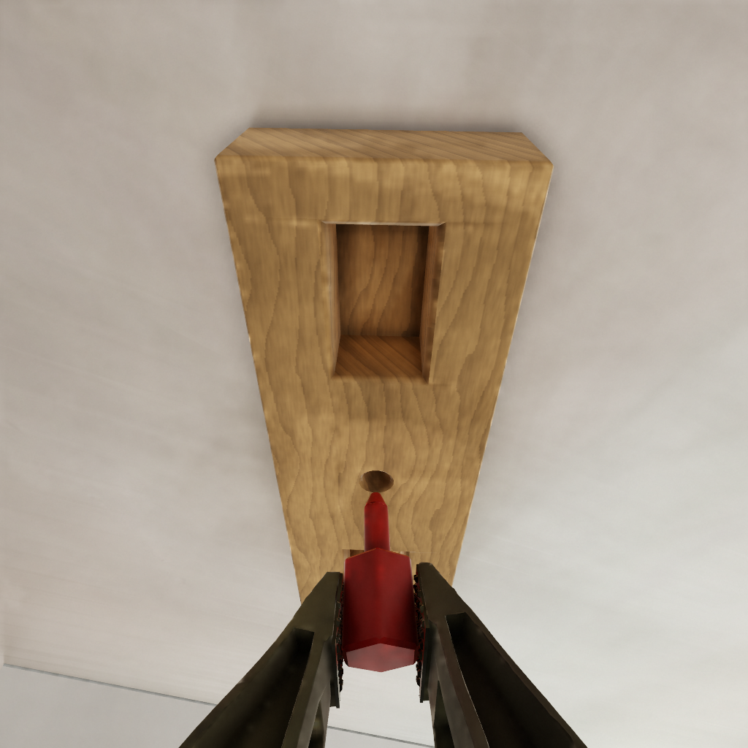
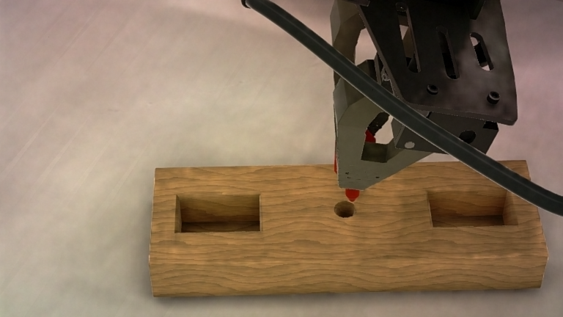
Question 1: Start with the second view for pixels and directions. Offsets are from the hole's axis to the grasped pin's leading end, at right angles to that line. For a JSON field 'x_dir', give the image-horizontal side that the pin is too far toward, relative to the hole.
right
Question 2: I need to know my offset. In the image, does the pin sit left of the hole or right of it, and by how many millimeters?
Right of it, 3.1 mm
